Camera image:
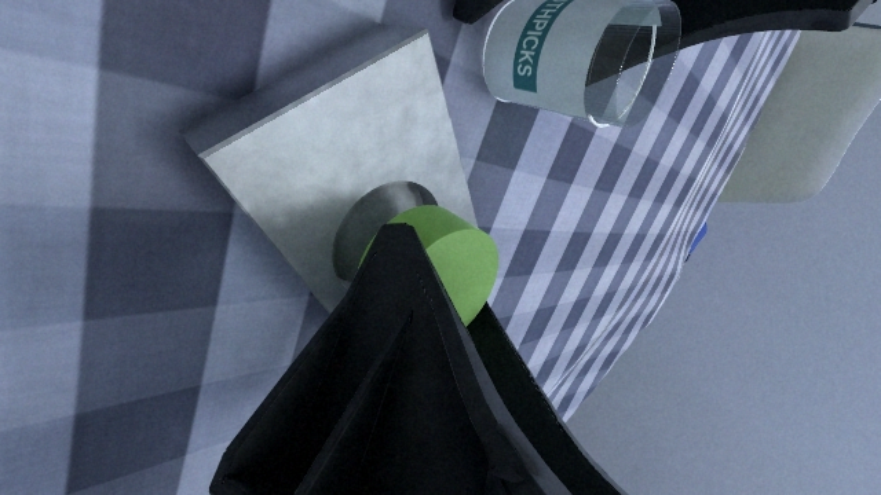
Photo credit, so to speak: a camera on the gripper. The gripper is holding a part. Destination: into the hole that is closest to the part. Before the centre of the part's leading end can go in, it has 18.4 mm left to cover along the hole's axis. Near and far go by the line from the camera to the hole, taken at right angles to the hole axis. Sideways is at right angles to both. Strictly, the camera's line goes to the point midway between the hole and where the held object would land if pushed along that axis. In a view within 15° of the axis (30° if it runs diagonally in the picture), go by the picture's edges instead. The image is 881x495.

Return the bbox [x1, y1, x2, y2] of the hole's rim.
[332, 181, 440, 296]
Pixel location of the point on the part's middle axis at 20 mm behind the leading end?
(446, 291)
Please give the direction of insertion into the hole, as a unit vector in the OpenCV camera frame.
[-0.63, -0.43, 0.64]
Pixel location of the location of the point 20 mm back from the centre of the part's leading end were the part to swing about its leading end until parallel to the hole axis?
(447, 290)
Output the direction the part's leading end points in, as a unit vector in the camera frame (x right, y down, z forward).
[-0.62, -0.44, 0.65]
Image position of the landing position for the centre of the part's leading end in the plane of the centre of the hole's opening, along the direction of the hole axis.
(388, 244)
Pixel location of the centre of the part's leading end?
(413, 264)
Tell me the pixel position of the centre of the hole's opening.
(391, 242)
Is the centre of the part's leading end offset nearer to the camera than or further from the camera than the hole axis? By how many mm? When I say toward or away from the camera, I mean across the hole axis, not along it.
Nearer, 0.8 mm
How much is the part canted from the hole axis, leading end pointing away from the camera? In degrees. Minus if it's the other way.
0
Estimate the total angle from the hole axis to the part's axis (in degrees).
1°
